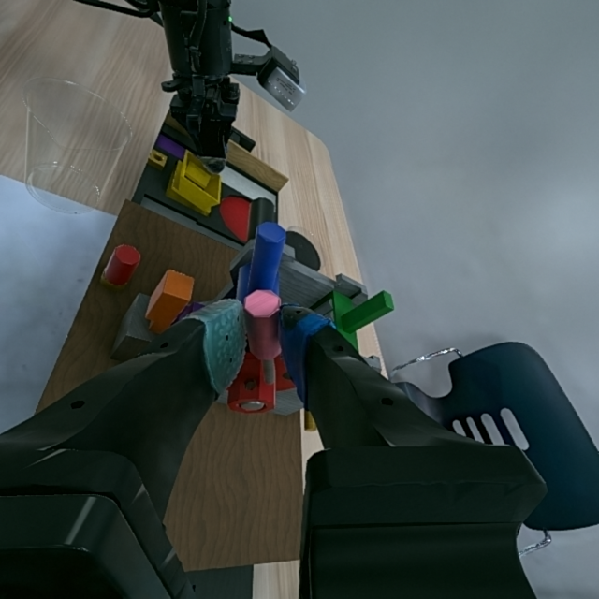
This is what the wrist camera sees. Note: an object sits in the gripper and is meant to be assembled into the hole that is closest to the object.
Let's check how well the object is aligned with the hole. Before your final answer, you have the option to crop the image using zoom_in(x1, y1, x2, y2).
zoom_in(230, 320, 330, 420)
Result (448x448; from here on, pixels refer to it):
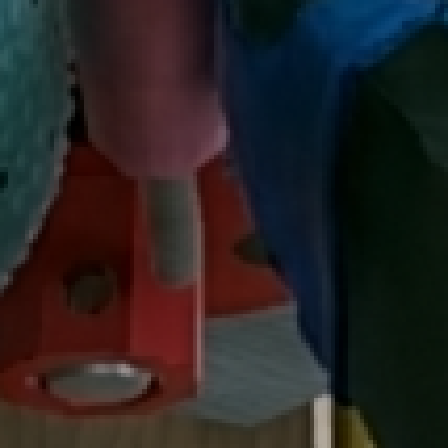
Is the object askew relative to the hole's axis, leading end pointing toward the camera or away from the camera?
Toward
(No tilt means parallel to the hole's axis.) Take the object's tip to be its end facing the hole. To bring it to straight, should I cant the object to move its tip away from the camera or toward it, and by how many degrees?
Tip away from the camera, 4.2°
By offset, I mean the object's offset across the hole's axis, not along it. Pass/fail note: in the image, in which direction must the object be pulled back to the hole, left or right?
Left
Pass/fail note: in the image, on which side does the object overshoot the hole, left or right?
Right
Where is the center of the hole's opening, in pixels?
[88, 286]
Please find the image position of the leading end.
[176, 274]
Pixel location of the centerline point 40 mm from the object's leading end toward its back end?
[155, 58]
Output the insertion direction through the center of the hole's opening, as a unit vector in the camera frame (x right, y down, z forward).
[-0.02, 0.58, 0.82]
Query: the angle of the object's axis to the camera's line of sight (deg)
25.9°
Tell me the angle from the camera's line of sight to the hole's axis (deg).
21.9°
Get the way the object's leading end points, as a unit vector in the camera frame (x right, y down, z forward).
[-0.03, 0.64, 0.77]
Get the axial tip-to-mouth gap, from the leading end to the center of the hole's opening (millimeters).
1 mm
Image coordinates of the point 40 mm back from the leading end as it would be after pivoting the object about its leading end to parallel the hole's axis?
[150, 91]
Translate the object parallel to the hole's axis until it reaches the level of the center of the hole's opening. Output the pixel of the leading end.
[177, 278]
